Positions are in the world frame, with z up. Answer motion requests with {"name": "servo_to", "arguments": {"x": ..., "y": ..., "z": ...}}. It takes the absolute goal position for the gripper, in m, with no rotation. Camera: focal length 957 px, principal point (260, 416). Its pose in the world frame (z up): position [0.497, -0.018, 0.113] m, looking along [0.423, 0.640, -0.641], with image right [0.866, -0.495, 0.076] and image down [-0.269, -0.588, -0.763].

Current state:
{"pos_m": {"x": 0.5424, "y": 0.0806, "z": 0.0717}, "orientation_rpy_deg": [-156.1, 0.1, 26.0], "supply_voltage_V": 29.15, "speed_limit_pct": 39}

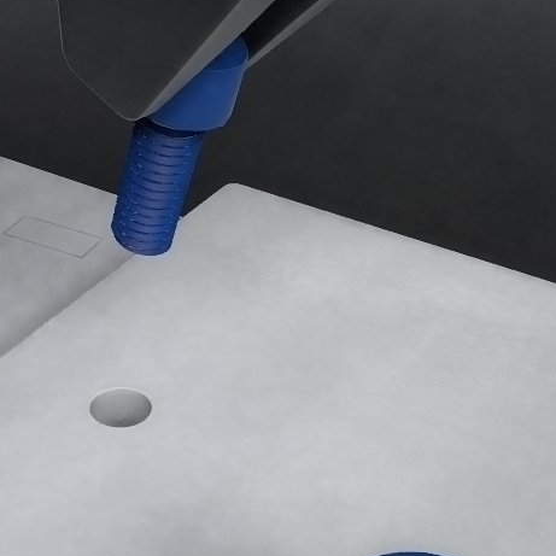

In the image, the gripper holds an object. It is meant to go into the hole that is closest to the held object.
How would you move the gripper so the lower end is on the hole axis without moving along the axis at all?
{"name": "servo_to", "arguments": {"x": 0.5397, "y": 0.0824, "z": 0.0717}}
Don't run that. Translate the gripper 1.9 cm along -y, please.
{"name": "servo_to", "arguments": {"x": 0.5424, "y": 0.0616, "z": 0.0717}}
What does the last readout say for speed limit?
39%
